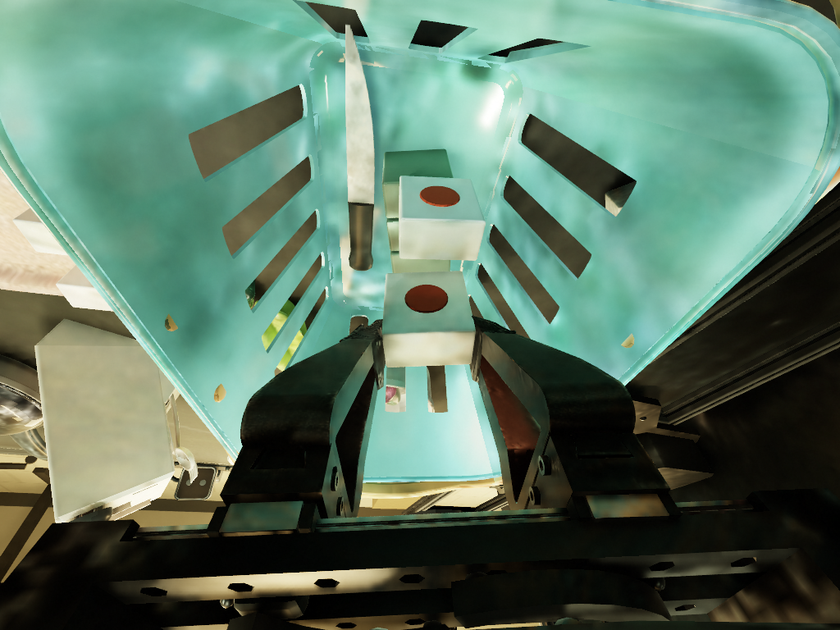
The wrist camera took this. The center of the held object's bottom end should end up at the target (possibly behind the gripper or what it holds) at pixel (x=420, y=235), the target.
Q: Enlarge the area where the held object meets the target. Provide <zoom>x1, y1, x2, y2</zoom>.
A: <zoom>340, 160, 540, 360</zoom>
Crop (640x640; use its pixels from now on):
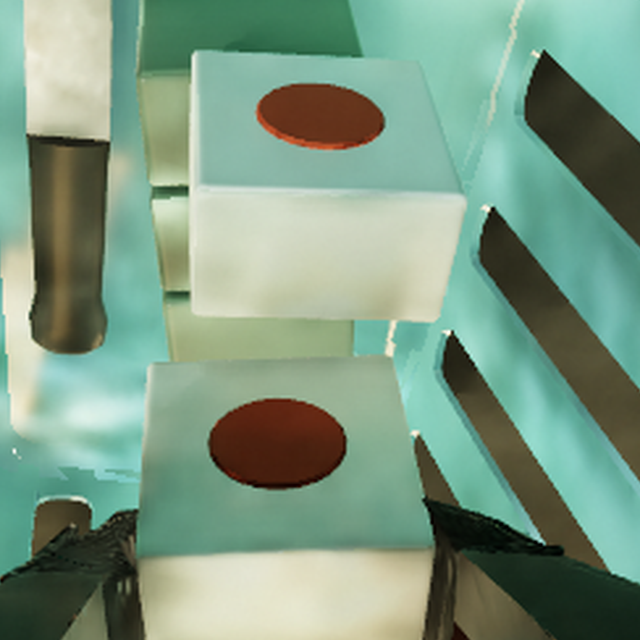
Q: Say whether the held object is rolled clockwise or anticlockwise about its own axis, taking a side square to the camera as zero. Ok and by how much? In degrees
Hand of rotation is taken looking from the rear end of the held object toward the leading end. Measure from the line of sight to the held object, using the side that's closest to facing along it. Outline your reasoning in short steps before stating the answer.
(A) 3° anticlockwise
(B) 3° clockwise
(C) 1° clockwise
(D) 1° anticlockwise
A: Across its leading end, its midline runs from [152, 414] to [388, 406]
Square to the camera, that would run from [153, 420] to [388, 401]
So it's rolled about 3° clockwise
Answer: B
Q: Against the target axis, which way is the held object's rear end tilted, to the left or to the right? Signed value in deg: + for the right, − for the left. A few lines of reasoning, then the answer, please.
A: Leading end at [270, 410]
30 mm back along its center line: [281, 556]
If it were straight, that would be at [283, 567]
The difference has a component of 1.1 px to the left
At about 7.76 px/mm, that's 1.1 / 7.76 = 0.1 mm
Its rear end leans asin(0.1 / 30) = 0° that way
Answer: 0
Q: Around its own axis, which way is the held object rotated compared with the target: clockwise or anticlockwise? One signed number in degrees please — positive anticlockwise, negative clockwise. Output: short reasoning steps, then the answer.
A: Across its leading end, its midline runs from [152, 414] to [388, 406]
Matched to the target, that would run from [152, 416] to [388, 404]
So it's rolled about 1° clockwise
Answer: -1
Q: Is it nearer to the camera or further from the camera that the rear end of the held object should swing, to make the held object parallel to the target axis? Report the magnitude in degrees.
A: 4° further
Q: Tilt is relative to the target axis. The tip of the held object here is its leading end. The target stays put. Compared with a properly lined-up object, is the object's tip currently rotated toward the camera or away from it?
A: The tip is rotated 4° away from the camera.
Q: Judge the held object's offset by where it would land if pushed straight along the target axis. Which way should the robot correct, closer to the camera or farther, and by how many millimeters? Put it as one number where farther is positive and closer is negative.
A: -2.1 mm
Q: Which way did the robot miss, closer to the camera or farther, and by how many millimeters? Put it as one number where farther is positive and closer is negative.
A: +2.1 mm
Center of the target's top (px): [257, 242]
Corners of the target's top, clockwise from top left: [148, 197], [362, 186], [358, 284], [160, 295]
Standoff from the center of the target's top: 40.8 mm
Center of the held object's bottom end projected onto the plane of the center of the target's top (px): [257, 252]
